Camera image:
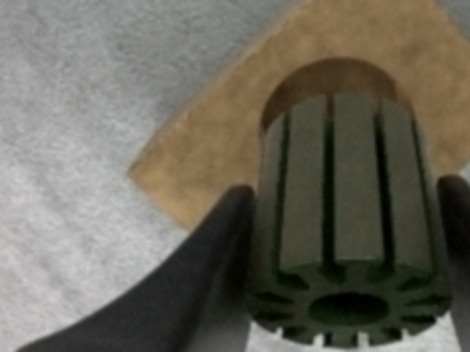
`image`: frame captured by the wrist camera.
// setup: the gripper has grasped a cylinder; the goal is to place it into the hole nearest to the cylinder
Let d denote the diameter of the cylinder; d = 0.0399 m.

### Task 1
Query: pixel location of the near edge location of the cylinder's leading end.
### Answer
(315, 95)
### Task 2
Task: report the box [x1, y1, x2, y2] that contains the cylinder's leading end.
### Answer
[263, 90, 427, 204]
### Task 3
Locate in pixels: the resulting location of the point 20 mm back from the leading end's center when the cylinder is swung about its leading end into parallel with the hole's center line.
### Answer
(357, 186)
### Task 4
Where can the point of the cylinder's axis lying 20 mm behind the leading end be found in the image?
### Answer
(347, 219)
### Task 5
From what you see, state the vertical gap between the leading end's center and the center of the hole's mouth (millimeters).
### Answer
19
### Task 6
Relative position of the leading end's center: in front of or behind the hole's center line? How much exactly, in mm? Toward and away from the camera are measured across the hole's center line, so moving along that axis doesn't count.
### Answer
2 mm in front
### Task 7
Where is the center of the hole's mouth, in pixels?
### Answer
(338, 136)
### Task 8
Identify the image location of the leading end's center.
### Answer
(345, 153)
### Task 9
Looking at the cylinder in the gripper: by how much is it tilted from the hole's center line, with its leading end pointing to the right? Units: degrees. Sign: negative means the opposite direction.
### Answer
13
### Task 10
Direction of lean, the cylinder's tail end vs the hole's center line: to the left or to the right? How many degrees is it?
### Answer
13° left
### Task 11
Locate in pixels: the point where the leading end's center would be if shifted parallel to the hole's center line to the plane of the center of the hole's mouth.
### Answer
(336, 130)
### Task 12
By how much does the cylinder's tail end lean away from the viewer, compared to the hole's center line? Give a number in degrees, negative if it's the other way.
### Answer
24
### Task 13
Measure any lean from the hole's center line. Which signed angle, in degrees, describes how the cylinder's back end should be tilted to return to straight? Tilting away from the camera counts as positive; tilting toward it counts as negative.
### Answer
-24°
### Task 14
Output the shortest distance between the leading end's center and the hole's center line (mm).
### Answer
2
